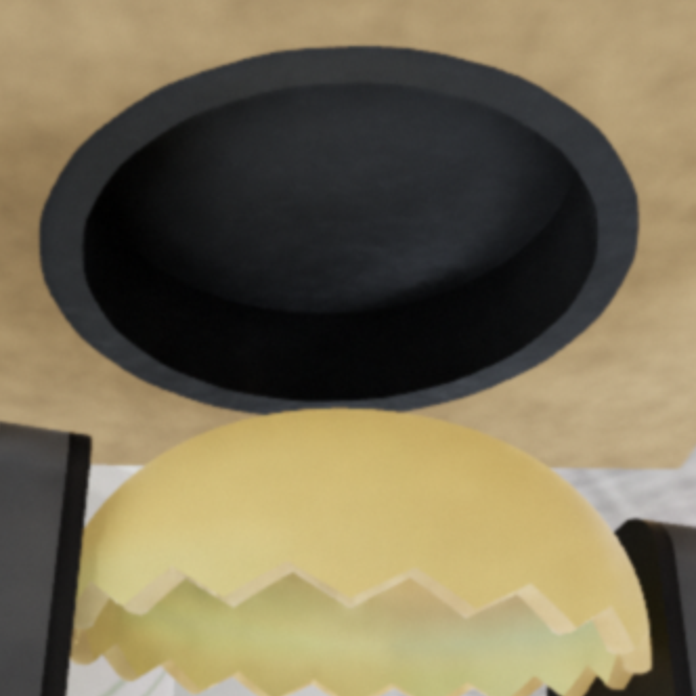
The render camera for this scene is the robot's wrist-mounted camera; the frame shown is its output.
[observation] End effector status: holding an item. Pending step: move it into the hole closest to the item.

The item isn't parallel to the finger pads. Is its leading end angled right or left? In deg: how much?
0°

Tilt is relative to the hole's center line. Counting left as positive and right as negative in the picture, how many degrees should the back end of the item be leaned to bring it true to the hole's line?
-7°

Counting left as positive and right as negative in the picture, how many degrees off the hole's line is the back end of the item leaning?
7°

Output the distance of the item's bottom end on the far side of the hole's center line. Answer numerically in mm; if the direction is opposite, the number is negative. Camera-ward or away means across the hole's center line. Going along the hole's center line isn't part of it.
-0.4

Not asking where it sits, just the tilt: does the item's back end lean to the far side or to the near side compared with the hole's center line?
Far side

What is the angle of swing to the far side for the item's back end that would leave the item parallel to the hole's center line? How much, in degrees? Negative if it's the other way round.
-9
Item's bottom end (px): [363, 449]
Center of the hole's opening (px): [343, 269]
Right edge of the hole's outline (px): [596, 253]
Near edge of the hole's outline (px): [329, 82]
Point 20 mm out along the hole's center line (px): [357, 465]
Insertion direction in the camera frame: [-0.07, -0.90, 0.42]
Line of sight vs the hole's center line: 53°
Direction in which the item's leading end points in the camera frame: [0.04, -0.96, 0.28]
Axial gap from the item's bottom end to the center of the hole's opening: 18.8 mm
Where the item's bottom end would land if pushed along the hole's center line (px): [350, 266]
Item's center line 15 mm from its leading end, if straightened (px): [375, 615]
